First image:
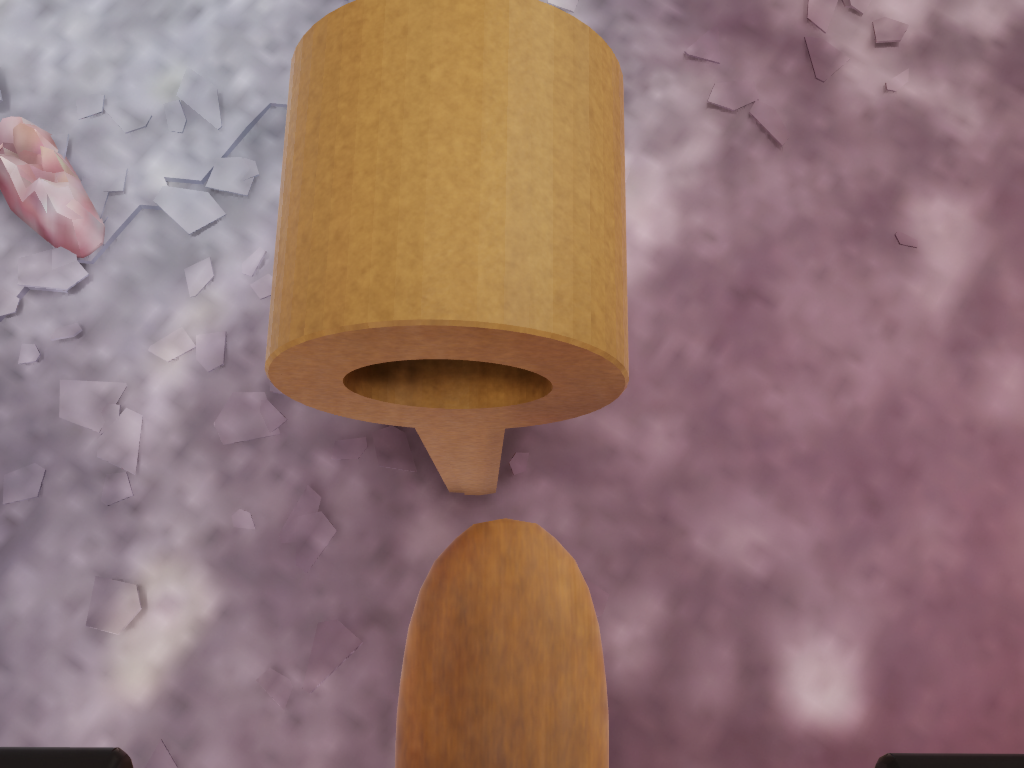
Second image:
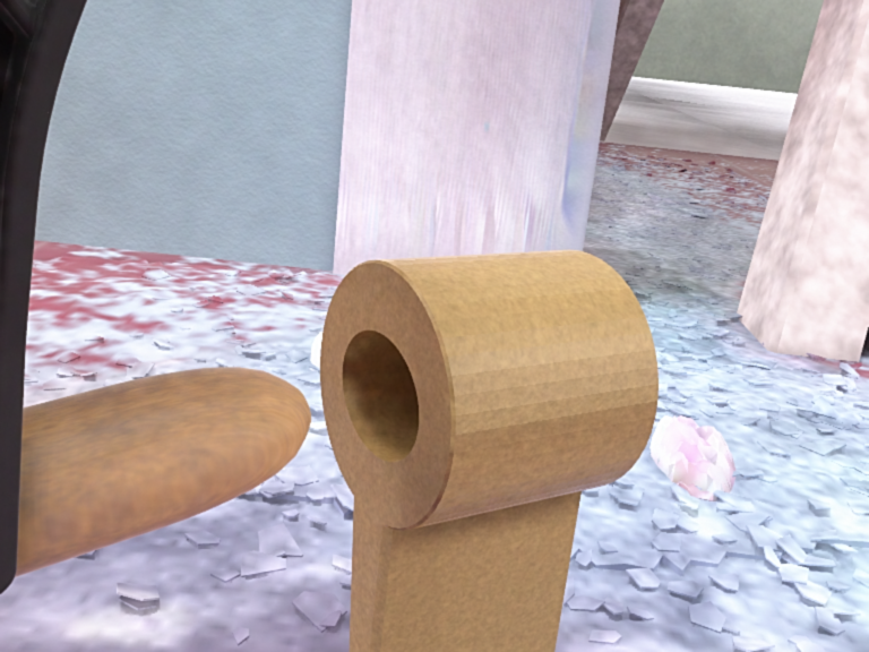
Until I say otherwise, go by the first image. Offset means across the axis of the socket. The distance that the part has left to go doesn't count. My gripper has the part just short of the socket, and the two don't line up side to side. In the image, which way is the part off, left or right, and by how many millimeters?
Right, 9 mm
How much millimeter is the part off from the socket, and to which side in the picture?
9 mm to the right
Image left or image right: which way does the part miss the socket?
Image right
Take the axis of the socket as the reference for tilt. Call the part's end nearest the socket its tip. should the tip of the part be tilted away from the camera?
yes
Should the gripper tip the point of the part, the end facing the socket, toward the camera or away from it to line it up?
Away from it
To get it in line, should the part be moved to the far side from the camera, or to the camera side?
To the far side from the camera, 4 mm.
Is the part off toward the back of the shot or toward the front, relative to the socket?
Toward the front
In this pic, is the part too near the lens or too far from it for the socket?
Too near
